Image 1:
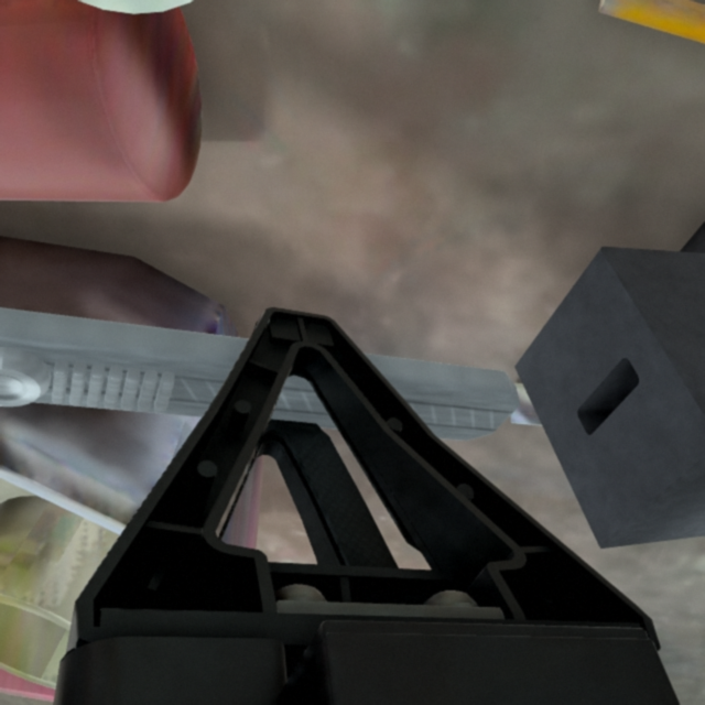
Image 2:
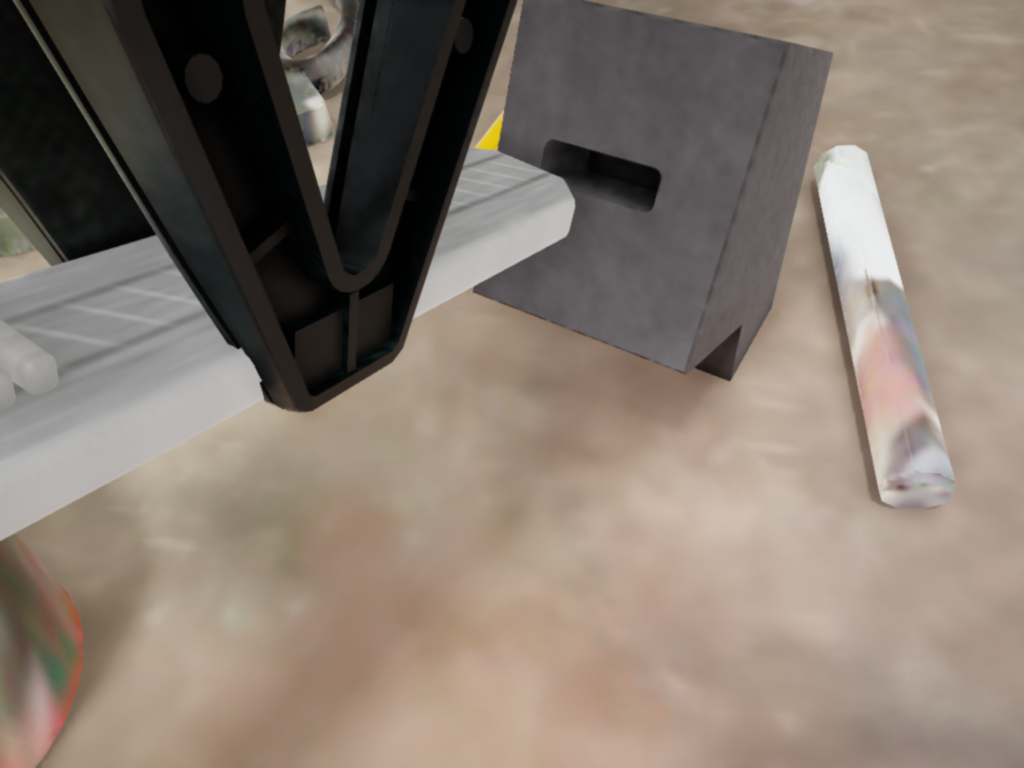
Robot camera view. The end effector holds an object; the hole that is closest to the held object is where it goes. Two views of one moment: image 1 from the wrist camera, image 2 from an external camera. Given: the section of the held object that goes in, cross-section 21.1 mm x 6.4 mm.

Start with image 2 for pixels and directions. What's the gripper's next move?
Tilt the object's rear end 6° toward the top of the picture and 5° toward the viewer, pivoting on its leading end. Twist it 5° anticlockwise, as seen from its rear end. Shift the object 0.9 mm toward the bottom of the picture and 1.8 mm away from the viewer. Then slide it straight in.
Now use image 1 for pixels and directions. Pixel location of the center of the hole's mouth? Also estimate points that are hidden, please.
(606, 397)
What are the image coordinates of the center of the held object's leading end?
(504, 409)
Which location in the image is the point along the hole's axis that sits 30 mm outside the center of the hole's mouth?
(497, 400)
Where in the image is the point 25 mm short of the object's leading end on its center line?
(400, 397)
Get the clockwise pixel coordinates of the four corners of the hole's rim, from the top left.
(625, 354), (641, 381), (588, 437), (575, 411)
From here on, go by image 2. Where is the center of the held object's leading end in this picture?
(527, 183)
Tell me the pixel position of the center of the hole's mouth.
(597, 175)
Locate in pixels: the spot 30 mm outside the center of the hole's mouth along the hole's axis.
(511, 193)
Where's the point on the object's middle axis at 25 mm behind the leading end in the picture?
(415, 227)
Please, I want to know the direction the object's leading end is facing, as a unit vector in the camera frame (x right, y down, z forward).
[0.54, -0.40, 0.74]
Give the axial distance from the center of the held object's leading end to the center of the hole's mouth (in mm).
28.1 mm
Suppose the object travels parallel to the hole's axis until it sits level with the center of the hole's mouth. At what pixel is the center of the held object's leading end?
(606, 168)
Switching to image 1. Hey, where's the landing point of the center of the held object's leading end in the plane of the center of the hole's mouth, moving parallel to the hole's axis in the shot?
(606, 406)
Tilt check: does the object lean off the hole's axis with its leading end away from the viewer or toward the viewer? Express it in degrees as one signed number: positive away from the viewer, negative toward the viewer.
-3
